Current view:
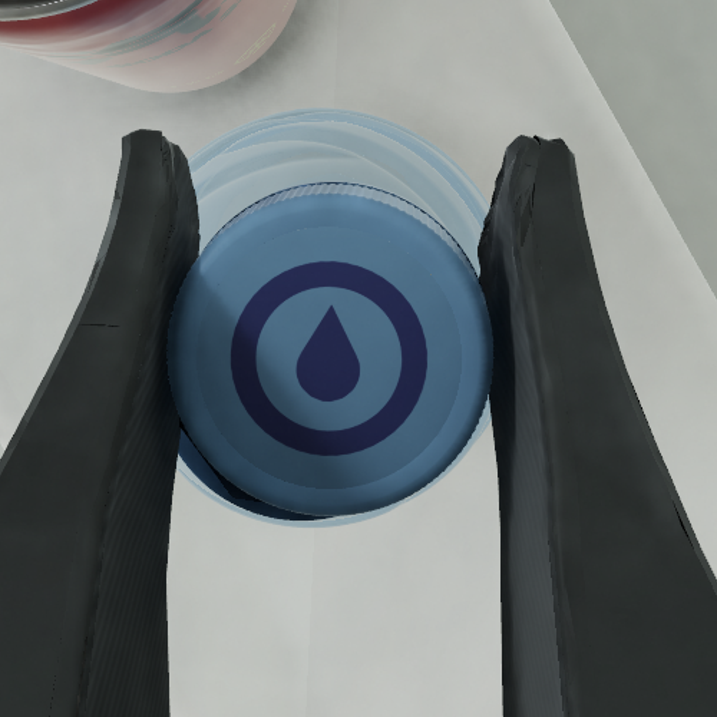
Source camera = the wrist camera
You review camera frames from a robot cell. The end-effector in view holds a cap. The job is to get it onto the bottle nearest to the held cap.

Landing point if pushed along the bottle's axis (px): (334,330)
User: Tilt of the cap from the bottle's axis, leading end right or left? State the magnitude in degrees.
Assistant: 1° right
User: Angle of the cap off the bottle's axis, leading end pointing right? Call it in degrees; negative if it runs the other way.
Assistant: 1
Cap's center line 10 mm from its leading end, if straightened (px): (332,347)
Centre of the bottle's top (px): (294,393)
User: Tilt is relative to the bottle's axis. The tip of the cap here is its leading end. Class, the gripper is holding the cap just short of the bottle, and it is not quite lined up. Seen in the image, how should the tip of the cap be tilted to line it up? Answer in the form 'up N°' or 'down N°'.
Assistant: down 3°
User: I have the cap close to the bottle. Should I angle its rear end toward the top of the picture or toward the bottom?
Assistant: Top
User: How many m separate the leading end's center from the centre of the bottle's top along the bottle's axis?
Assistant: Can't tell exactly from nearly end-on: about 0.0000 to 0.0130 m. A side view would help.
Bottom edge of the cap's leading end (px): (334,484)
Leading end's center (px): (334,334)
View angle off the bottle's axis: 10°
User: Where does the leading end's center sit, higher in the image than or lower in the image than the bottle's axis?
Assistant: Higher
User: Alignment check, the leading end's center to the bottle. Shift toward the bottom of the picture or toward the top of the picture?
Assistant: Down
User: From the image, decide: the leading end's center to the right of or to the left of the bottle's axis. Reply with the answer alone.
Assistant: Right
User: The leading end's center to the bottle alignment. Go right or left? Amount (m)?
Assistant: 0.0042 m left
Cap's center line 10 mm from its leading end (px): (330,352)
